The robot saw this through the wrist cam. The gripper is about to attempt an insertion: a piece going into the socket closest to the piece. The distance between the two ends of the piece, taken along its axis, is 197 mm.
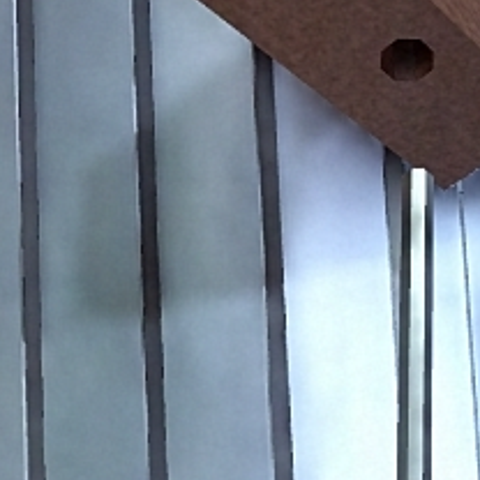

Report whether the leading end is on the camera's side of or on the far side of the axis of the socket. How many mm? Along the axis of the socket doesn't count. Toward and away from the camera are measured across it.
0.4 mm to the camera's side

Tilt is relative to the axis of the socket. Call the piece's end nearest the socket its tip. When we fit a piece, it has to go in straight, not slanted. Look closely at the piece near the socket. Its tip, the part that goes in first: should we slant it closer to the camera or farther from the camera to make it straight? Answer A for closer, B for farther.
A

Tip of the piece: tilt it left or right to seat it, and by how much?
Left by 4°
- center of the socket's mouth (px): x=407, y=60
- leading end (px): x=417, y=180
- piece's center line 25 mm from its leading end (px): x=416, y=296
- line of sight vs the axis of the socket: 44°
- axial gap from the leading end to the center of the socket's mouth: 28.1 mm
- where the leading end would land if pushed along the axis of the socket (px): x=407, y=59
